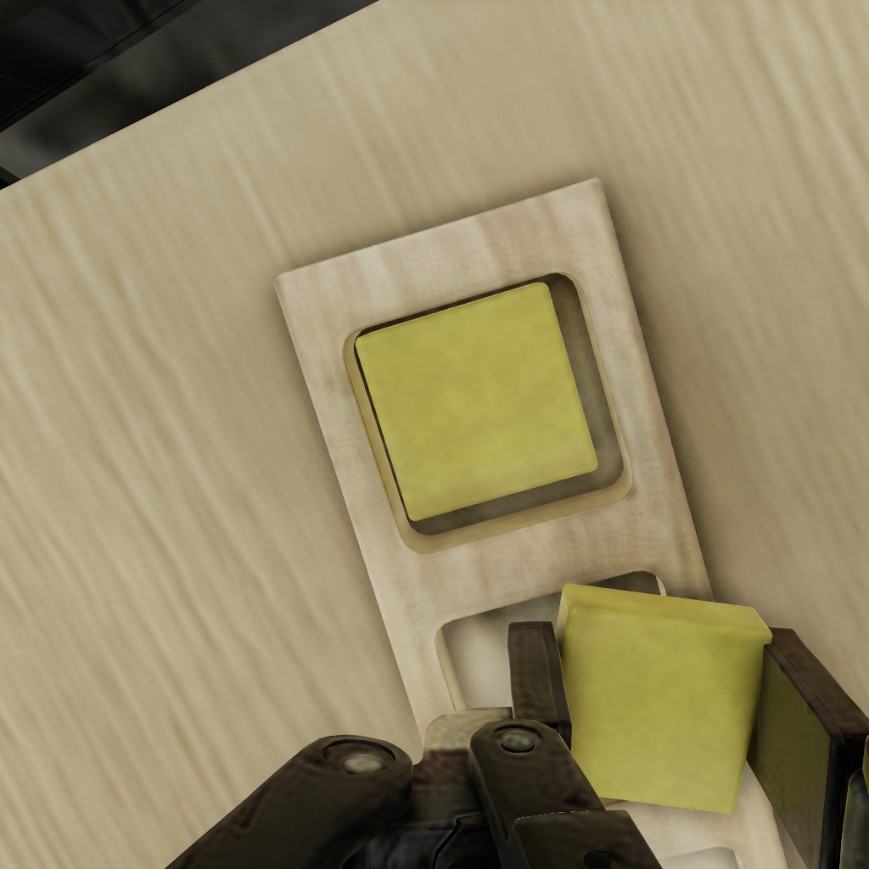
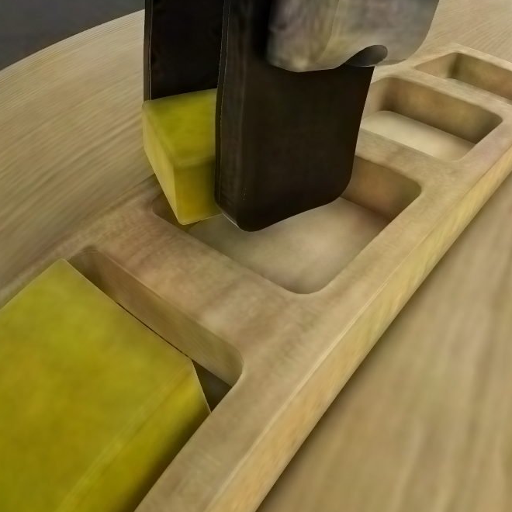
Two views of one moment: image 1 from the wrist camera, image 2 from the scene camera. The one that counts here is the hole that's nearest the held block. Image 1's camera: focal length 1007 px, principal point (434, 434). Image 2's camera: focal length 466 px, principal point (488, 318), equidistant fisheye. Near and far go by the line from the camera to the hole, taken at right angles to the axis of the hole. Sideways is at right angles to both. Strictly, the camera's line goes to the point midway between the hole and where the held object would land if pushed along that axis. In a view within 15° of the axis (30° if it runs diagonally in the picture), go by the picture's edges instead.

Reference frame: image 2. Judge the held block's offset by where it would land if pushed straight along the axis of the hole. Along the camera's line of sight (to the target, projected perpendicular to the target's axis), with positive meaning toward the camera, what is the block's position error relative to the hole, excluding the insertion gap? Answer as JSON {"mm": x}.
{"mm": -7.1}
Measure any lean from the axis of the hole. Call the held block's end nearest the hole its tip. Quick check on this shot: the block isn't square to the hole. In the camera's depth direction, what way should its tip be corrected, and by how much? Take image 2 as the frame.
Away from the camera, 4°
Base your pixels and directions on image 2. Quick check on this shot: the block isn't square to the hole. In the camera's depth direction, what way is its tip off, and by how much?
Toward the camera, 4°
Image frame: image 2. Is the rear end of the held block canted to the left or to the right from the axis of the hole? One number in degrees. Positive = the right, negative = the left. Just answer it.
2
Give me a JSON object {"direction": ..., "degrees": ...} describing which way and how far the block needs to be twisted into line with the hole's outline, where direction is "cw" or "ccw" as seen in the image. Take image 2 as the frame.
{"direction": "ccw", "degrees": 24}
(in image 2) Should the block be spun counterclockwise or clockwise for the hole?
Counterclockwise
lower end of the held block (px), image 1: (642, 682)
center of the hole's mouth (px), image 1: (574, 702)
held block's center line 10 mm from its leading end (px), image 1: (653, 711)
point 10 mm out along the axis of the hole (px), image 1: (579, 728)
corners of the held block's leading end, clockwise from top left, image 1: (562, 580), (755, 605), (718, 779), (533, 755)
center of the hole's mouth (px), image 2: (288, 191)
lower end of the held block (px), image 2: (237, 165)
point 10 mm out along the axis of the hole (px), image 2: (290, 142)
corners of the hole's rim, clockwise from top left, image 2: (140, 205), (278, 125), (430, 186), (309, 302)
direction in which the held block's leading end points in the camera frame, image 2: [-0.29, 0.71, 0.65]
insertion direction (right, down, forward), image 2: [-0.28, 0.66, 0.70]
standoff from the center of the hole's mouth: 1.9 mm
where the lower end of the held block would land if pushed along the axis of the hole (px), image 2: (238, 173)
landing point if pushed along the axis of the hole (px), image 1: (640, 677)
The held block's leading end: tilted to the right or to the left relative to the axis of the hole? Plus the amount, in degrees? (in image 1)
left, 1 degree
